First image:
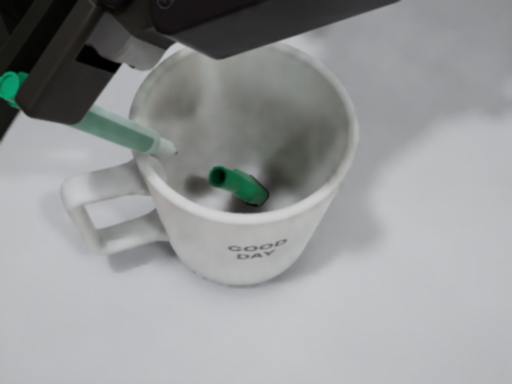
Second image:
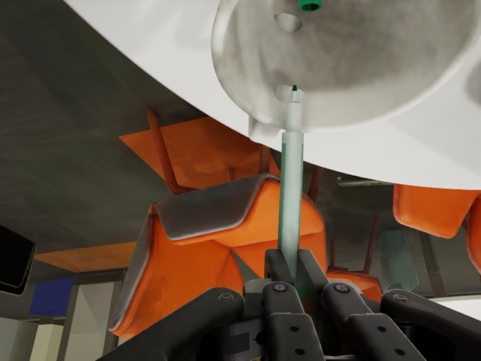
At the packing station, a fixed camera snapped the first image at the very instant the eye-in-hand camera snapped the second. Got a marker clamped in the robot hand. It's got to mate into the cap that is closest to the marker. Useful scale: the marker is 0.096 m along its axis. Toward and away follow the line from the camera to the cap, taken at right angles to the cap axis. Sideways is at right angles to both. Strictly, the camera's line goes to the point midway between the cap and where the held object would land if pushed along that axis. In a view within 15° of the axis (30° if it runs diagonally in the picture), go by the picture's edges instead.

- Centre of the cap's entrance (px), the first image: (218, 176)
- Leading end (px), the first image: (176, 152)
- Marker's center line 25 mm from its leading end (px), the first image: (144, 140)
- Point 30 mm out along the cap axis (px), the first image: (188, 165)
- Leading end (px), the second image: (294, 84)
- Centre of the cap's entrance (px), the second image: (310, 7)
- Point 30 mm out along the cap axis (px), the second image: (307, 75)
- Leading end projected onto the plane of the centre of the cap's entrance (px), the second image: (297, 6)
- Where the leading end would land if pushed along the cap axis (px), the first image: (210, 167)
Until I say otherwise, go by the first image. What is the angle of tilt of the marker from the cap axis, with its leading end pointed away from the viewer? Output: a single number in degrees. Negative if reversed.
-1
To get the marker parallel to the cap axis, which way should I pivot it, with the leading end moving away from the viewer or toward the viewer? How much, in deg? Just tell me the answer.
1° away
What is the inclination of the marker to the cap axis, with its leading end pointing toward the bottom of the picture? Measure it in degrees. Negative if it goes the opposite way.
0
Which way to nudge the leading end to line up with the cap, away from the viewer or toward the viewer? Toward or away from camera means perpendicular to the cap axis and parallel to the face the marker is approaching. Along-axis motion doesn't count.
Toward
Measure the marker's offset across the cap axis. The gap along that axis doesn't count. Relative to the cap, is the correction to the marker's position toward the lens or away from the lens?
Toward the lens
